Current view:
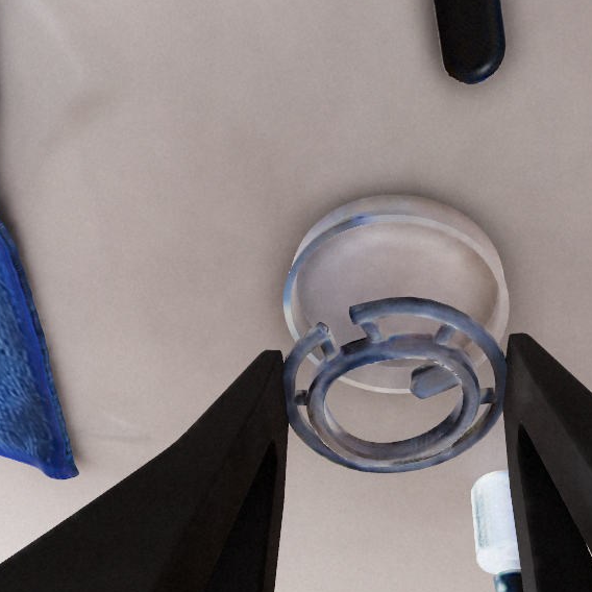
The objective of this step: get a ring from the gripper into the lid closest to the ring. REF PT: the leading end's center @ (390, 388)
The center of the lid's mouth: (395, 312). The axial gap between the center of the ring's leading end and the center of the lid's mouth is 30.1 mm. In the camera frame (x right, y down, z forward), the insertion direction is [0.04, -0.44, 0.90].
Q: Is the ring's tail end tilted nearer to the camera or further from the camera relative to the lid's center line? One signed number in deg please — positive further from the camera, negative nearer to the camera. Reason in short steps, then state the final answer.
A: If it were straight, the ring would be seen about 44° from end-on
It's seen about 43° from end-on
Its tail end leans 44 - 43 = 1° nearer to the camera, so its leading end points further from the camera
=> -1

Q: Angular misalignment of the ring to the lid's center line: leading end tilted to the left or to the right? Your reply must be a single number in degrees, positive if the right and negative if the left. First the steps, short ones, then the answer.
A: Leading end at (390, 388)
10 mm back along its center line: (391, 431)
If it were straight, that would be at (387, 432)
The difference has a component of 3.3 px to the right
At about 6.36 px/mm, that's 3.3 / 6.36 = 0.5 mm
Its tail end leans asin(0.5 / 10) = 3° that way, so its leading end points to the left
=> -3

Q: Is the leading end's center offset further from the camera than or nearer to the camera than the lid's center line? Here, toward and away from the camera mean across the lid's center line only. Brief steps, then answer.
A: Leading end at (390, 388), lid at (395, 312)
Gap along the axis ≈ 30.1 mm
Pushed straight in, it lands at (396, 286)
Its miss has a component of 26.8 px nearer to the camera
Scale that way ≈ 3.86 px/mm
Offset = 26.8 / 3.86 = 6.9 mm
=> nearer
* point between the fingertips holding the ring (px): (394, 370)
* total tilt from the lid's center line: 3 deg
